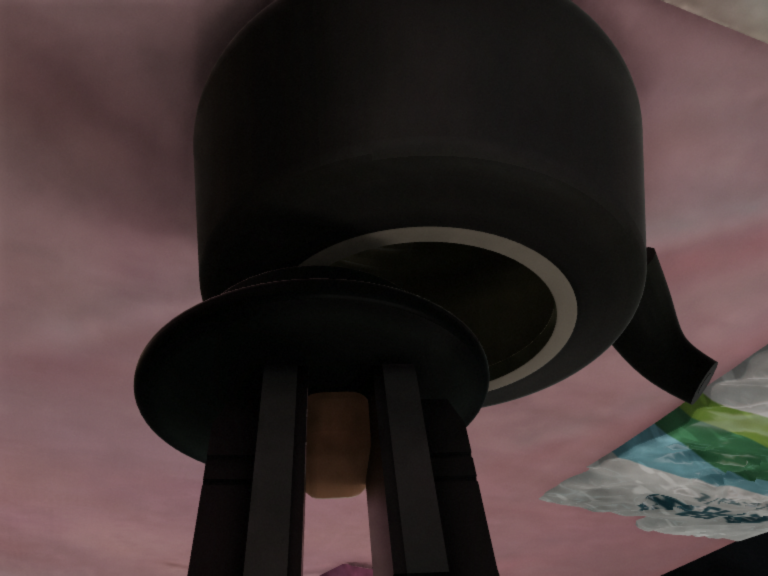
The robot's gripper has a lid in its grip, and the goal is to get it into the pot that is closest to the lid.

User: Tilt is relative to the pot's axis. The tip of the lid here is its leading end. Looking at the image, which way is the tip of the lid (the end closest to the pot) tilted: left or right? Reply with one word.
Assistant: left
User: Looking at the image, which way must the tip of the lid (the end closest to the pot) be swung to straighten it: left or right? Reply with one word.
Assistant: right
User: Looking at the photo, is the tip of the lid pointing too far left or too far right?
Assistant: It's pointing too far left.
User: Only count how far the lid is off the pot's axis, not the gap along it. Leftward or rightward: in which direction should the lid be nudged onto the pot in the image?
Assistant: Rightward
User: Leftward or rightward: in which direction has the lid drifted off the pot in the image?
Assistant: Leftward
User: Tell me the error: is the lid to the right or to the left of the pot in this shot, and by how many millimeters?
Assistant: To the left, 20 millimeters
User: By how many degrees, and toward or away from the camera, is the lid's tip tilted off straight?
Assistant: 3 degrees, away from the camera.
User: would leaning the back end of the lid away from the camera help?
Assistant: yes
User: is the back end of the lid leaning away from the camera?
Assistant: no
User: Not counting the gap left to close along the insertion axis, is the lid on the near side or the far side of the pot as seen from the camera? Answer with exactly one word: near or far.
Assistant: near
